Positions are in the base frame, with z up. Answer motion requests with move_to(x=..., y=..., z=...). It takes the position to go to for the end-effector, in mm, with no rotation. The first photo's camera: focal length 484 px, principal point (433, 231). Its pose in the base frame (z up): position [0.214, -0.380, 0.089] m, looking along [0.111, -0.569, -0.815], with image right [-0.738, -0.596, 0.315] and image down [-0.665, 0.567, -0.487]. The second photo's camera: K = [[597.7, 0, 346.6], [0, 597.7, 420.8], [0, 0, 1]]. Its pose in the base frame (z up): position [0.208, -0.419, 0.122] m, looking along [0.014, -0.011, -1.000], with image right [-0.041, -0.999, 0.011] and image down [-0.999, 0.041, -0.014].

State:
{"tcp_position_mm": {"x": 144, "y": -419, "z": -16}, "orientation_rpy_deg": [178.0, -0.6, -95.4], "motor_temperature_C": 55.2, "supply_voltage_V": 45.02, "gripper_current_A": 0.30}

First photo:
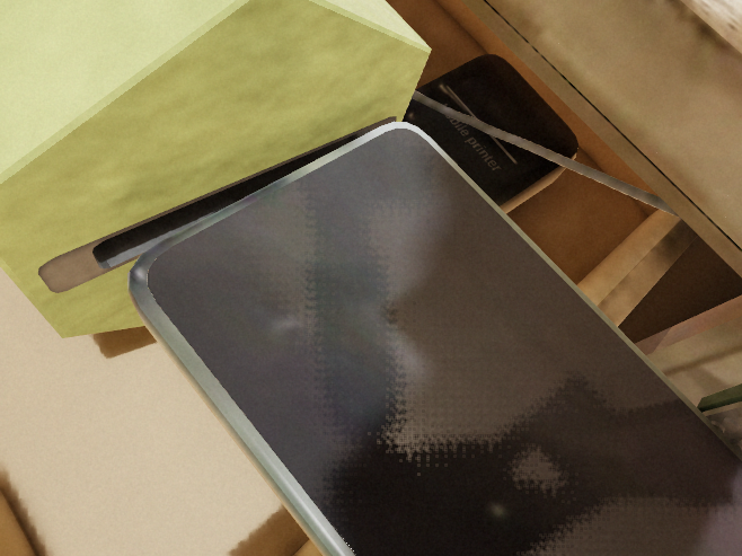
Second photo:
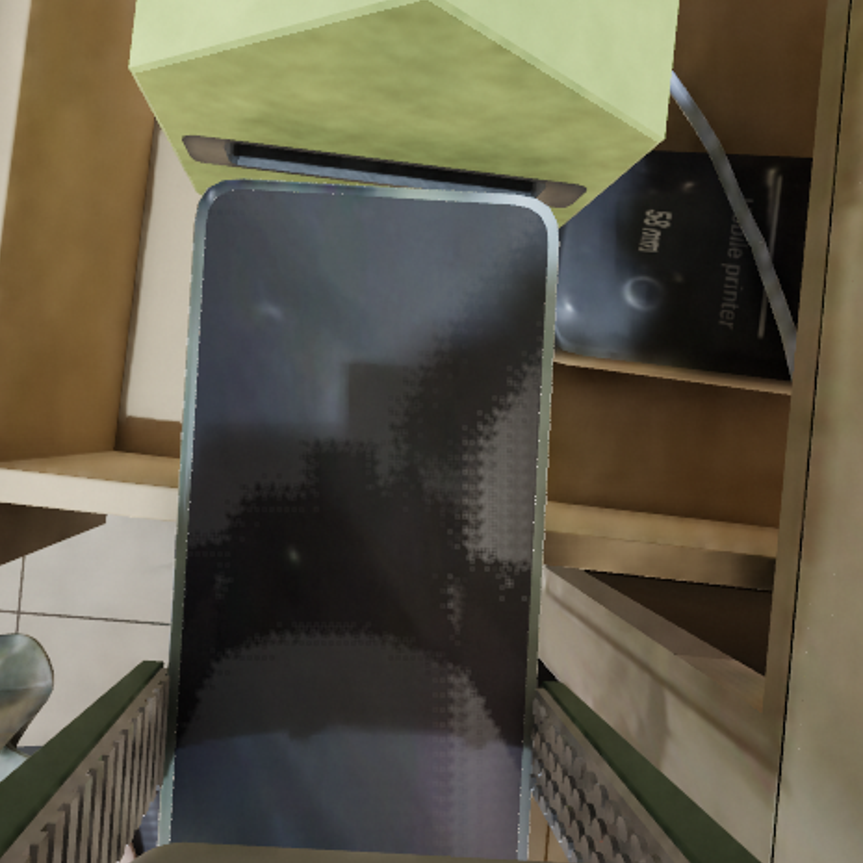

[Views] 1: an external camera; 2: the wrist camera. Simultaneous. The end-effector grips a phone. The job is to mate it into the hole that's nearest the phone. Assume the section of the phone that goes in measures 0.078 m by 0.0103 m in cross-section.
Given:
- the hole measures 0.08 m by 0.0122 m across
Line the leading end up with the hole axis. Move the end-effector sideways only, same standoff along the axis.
move_to(x=144, y=-420, z=-36)
